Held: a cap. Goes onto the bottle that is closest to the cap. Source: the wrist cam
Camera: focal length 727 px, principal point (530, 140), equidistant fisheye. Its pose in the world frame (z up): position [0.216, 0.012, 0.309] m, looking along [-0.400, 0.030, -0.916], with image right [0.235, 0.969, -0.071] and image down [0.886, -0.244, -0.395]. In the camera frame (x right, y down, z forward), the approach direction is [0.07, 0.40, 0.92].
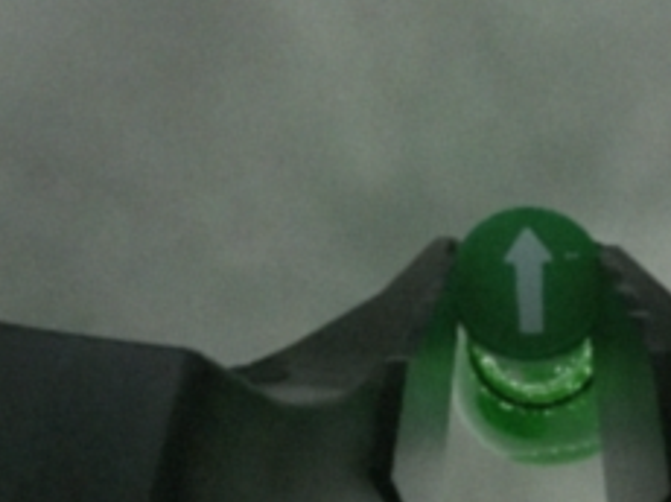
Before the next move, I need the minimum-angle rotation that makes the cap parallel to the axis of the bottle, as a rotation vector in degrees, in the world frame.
[5, -2, 0]

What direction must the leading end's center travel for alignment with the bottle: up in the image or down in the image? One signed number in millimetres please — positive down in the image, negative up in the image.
7

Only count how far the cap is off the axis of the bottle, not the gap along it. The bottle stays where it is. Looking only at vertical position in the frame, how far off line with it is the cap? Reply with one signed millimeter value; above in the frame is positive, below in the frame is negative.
+7 mm

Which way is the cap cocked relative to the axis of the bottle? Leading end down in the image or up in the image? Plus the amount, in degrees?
1 deg up

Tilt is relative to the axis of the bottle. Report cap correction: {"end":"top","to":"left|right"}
{"end":"top","to":"left"}

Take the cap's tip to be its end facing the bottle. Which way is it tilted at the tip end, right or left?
left

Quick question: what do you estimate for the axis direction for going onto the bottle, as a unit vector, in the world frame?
[0.00, 0.00, -1.00]

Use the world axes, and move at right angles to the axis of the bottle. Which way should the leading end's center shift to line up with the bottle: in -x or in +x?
+x

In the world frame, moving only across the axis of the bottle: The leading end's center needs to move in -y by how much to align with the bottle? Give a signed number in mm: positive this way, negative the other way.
1
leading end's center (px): (527, 293)
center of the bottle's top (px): (533, 331)
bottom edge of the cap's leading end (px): (527, 367)
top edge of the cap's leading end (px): (527, 221)
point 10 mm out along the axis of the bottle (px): (529, 323)
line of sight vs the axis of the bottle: 9 deg
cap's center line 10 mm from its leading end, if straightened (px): (523, 283)
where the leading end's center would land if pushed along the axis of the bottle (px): (528, 296)
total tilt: 6 deg
